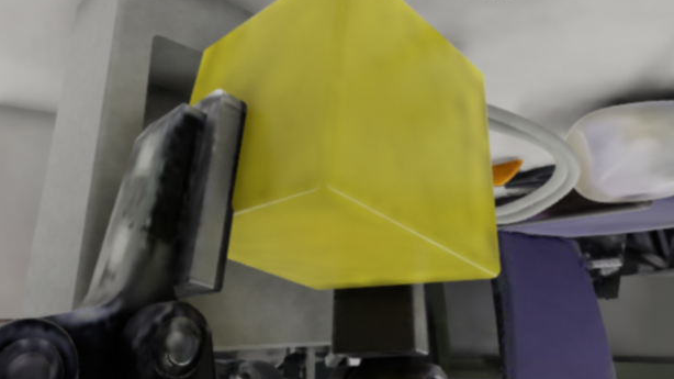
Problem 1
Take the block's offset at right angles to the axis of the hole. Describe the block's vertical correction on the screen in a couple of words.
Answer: Move it up
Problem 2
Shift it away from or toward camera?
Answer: Away
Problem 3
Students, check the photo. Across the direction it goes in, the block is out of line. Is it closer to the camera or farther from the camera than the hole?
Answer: Closer
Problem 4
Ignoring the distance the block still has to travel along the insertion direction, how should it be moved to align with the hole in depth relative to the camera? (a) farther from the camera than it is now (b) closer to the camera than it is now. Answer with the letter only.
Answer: a
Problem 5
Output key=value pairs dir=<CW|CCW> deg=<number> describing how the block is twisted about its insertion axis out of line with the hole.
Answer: dir=CW deg=12
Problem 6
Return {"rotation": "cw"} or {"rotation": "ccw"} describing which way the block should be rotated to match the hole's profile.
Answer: {"rotation": "ccw"}
